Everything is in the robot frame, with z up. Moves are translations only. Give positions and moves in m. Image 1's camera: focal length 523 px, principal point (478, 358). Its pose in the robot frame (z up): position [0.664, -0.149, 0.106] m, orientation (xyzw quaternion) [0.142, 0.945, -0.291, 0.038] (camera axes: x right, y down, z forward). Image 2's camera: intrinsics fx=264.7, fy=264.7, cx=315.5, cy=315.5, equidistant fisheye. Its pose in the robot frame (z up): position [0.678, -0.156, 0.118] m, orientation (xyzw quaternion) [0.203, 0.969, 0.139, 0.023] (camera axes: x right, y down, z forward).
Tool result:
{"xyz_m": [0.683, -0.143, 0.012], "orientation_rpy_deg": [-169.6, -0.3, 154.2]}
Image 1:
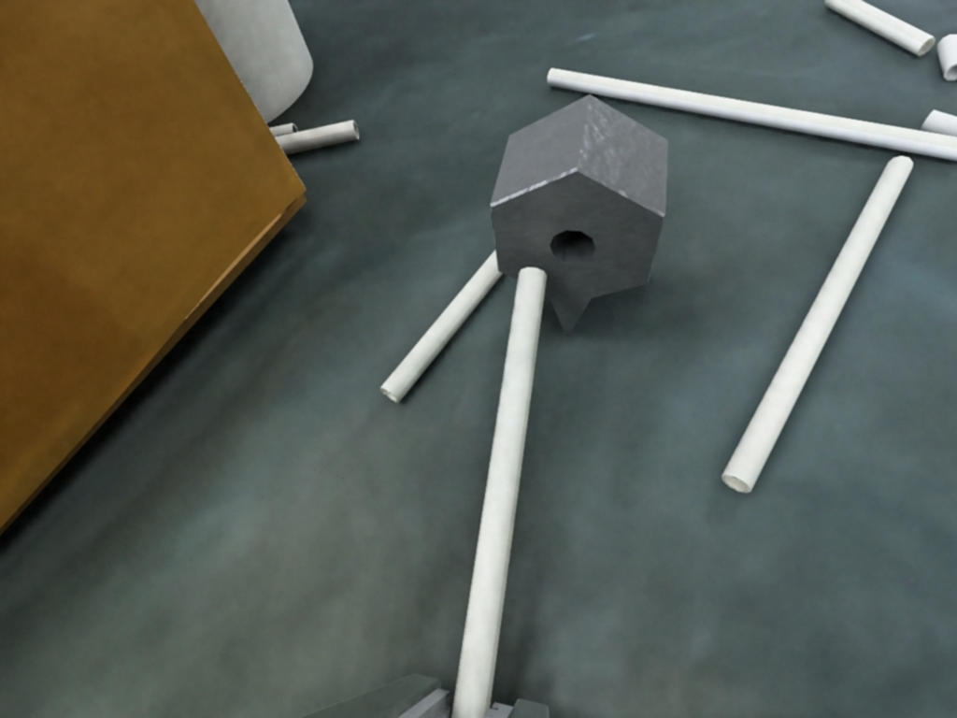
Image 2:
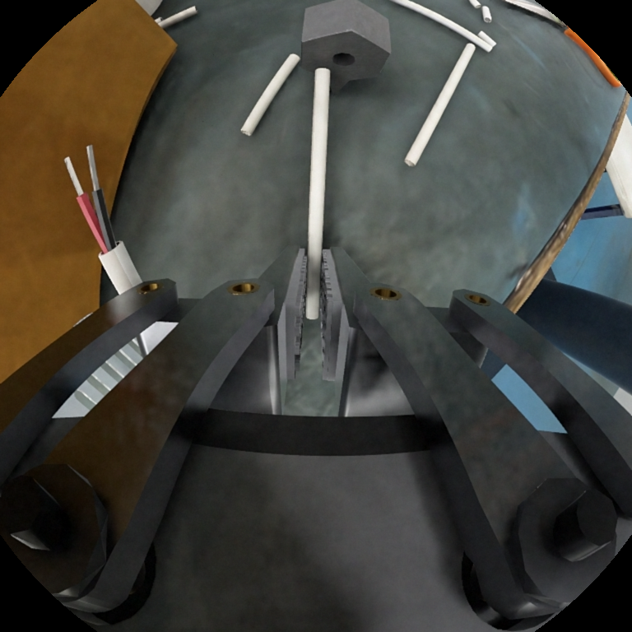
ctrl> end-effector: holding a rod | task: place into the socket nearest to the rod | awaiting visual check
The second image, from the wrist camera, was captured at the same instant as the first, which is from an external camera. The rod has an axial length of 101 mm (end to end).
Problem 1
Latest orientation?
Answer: [-169.6, -0.3, 154.2]

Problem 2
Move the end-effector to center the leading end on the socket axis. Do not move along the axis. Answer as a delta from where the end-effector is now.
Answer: [-0.006, 0.003, 0.004]
